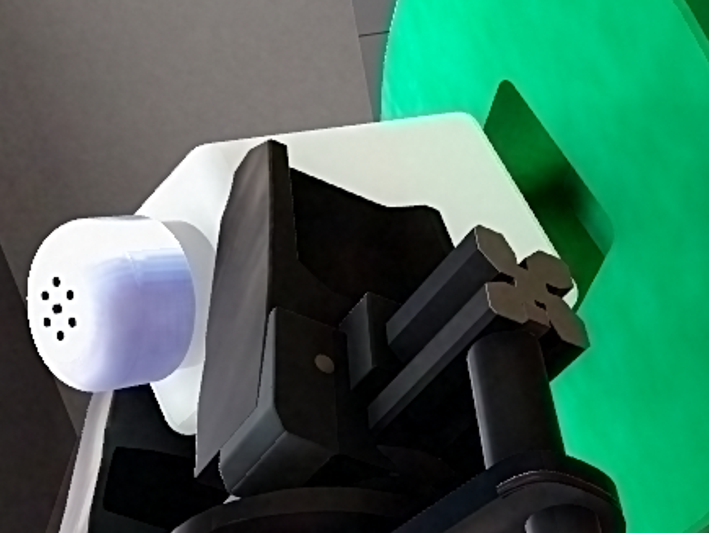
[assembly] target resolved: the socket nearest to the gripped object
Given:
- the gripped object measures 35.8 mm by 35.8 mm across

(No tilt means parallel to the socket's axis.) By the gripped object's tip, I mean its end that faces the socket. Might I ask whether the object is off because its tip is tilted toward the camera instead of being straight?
No
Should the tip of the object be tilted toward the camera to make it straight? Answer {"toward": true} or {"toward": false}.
{"toward": true}
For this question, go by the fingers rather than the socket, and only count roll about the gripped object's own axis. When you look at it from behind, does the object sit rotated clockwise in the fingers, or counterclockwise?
clockwise
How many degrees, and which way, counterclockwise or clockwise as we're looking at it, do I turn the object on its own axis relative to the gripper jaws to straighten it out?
7 degrees counterclockwise
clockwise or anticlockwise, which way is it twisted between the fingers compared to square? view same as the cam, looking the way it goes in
clockwise
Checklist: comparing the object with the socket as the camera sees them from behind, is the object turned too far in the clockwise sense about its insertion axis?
Yes
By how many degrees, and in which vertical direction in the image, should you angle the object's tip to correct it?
4° up
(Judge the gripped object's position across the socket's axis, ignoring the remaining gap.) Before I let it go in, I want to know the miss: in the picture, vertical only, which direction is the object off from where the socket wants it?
Down
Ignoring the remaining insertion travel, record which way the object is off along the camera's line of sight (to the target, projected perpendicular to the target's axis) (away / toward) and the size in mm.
Toward, 4.8 mm
